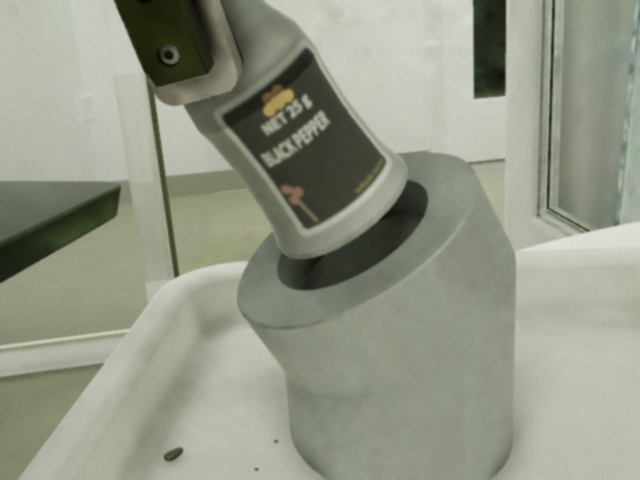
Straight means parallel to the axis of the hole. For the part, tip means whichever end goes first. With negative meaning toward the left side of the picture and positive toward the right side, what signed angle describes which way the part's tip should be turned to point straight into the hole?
-3.9°
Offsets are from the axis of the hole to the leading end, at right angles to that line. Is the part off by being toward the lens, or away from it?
Away from the lens, 8.6 mm.
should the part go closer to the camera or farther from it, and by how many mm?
closer to the camera, 8.6 mm
